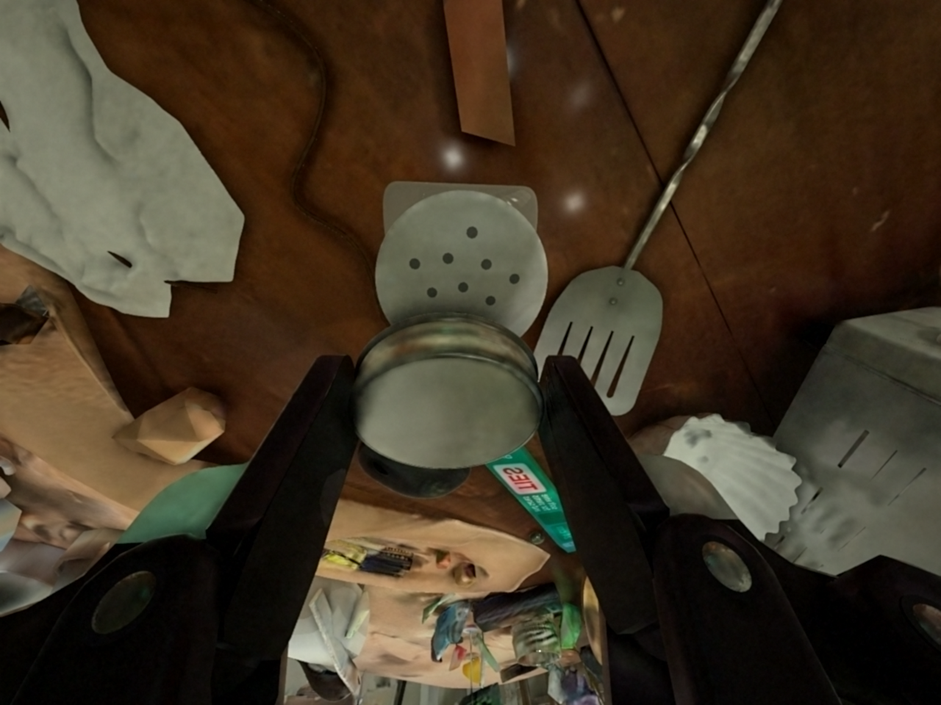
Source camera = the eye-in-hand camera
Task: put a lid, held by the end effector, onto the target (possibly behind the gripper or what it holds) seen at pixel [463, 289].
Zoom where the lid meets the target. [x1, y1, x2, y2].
[150, 130, 690, 670]
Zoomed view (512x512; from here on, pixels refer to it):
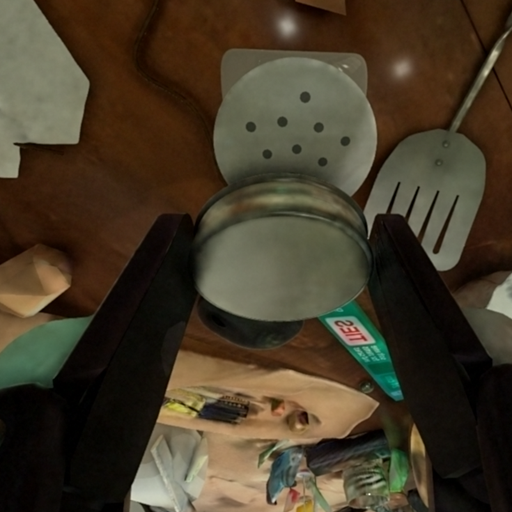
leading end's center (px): (283, 243)
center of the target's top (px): (296, 151)
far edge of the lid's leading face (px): (285, 289)
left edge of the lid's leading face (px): (196, 245)
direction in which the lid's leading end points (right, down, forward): [-0.05, -0.66, 0.75]
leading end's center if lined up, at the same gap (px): (297, 159)
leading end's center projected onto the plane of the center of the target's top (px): (283, 231)
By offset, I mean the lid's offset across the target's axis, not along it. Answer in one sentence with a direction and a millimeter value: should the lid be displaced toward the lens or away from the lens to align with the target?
It should be displaced 23 mm toward the lens.
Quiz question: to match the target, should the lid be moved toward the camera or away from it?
Toward it
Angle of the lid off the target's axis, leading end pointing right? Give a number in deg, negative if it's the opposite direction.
0
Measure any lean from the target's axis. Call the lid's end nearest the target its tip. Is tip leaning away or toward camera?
toward
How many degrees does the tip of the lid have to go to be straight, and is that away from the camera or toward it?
11°, away from the camera
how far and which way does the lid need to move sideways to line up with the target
4 mm right
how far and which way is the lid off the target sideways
4 mm left
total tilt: 11°
